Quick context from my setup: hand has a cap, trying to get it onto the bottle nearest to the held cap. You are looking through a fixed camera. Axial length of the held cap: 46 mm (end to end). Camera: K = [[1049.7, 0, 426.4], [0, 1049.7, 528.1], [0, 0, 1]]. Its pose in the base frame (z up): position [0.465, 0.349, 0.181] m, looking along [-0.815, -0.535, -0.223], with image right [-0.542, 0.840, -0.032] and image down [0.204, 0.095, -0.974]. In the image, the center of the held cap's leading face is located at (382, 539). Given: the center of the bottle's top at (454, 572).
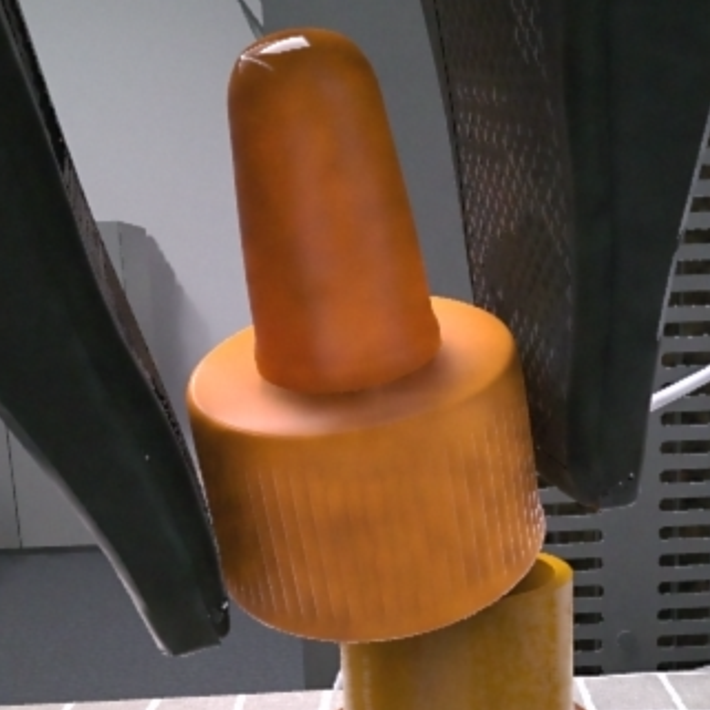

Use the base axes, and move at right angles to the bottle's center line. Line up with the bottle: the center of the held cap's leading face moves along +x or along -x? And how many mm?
10.7 mm -x
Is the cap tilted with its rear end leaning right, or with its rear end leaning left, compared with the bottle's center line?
Left
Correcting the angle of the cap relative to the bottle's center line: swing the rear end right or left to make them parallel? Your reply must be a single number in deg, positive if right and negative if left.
5
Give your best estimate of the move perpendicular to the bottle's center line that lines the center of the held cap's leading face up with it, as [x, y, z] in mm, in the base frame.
[-10.7, 1.6, 0.0]
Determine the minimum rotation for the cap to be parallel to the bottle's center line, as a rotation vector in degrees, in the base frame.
[7, -20, 0]
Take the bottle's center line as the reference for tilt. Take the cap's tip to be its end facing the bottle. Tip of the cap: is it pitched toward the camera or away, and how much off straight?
Away, 21°
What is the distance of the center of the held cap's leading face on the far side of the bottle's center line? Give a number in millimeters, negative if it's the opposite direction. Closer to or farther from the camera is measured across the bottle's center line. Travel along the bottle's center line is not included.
-8.0
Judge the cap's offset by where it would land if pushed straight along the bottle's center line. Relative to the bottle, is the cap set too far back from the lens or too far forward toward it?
Too far forward toward the lens, 8.0 mm.
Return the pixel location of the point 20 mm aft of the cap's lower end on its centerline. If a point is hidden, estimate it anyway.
(350, 353)
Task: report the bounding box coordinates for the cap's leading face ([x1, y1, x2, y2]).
[223, 456, 544, 645]
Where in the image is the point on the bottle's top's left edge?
(336, 576)
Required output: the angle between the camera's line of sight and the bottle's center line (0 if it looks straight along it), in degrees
75
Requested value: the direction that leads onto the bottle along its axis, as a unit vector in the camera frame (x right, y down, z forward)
[0.03, 0.97, 0.22]
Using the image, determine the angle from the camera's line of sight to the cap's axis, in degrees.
56
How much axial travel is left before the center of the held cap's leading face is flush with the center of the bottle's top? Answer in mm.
5.8 mm
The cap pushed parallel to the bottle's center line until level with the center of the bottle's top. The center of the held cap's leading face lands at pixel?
(385, 596)
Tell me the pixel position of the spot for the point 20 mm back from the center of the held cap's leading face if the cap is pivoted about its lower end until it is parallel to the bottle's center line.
(374, 333)
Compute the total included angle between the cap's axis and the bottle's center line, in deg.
22
